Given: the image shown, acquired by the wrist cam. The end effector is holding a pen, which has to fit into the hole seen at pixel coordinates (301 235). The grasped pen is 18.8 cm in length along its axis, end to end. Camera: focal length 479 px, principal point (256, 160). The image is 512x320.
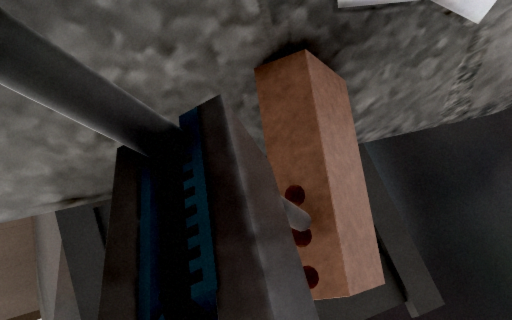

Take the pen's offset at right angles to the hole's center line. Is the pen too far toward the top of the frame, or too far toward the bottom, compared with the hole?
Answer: Too far toward the top
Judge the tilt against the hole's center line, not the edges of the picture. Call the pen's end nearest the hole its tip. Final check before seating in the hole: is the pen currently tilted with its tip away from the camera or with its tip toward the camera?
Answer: It is tilted with its tip 10° away from the camera.
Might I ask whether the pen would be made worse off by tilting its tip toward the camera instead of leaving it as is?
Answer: No
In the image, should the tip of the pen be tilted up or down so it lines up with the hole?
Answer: up
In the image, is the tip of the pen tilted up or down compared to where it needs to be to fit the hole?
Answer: down
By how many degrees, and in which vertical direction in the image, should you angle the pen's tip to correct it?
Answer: 7° up
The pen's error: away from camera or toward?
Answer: Toward the camera.
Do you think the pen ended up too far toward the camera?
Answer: Yes
